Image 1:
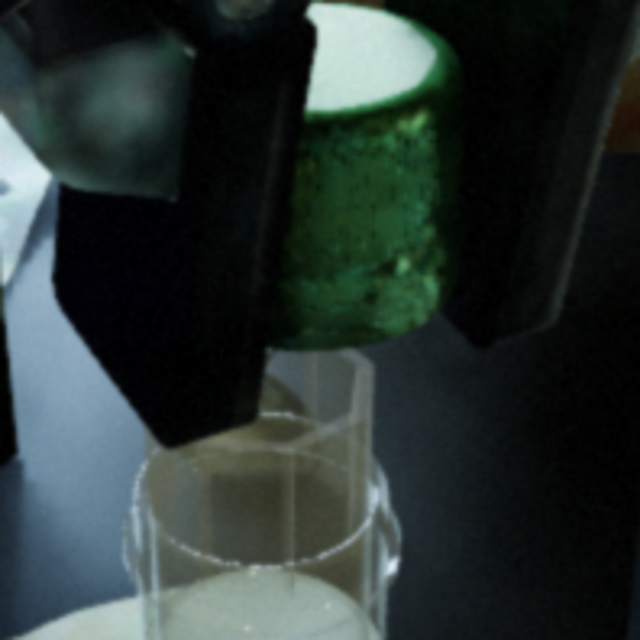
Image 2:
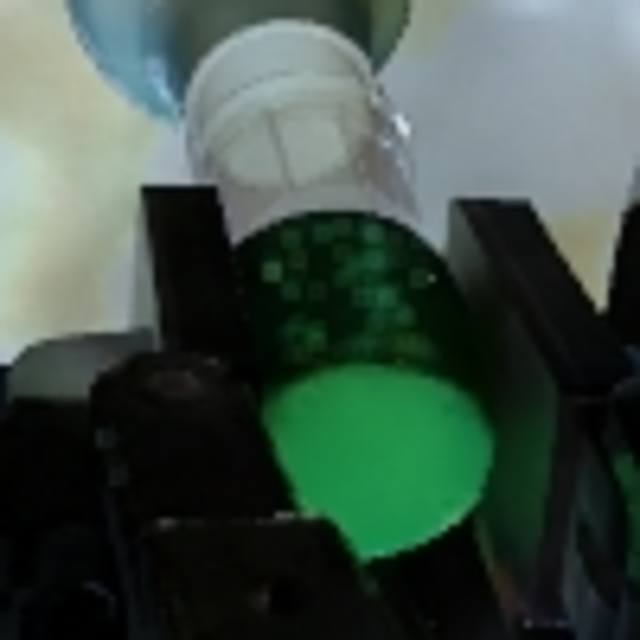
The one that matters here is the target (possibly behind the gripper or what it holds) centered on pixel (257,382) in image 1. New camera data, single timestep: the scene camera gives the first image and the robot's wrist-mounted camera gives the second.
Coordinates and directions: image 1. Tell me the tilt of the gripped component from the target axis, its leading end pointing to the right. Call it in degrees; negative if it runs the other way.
0
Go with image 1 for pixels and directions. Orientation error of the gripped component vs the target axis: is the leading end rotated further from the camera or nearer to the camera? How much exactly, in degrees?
nearer, 2 degrees
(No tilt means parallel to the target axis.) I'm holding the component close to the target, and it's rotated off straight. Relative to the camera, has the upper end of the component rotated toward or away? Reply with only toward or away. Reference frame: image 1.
away
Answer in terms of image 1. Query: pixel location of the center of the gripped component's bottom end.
[306, 271]
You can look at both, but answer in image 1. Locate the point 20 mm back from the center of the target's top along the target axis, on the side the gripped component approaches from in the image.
[255, 182]
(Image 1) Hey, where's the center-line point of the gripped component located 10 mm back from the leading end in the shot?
[305, 165]
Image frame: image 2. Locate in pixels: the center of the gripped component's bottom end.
[324, 315]
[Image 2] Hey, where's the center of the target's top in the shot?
[330, 266]
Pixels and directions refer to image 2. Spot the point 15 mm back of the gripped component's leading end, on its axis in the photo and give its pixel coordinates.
[351, 425]
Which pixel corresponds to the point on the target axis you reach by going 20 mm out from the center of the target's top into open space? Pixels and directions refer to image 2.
[369, 396]
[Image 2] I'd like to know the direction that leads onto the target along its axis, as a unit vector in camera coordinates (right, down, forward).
[-0.04, -0.46, 0.89]
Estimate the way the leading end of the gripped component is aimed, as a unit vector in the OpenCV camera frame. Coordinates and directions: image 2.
[-0.03, -0.48, 0.88]
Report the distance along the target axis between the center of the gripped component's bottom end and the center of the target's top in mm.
11.9 mm
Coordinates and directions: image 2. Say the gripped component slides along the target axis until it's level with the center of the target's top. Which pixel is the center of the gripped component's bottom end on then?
[303, 242]
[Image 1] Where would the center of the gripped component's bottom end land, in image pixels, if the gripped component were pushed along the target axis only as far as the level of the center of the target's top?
[305, 388]
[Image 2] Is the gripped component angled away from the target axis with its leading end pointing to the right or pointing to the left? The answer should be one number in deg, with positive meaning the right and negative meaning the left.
1
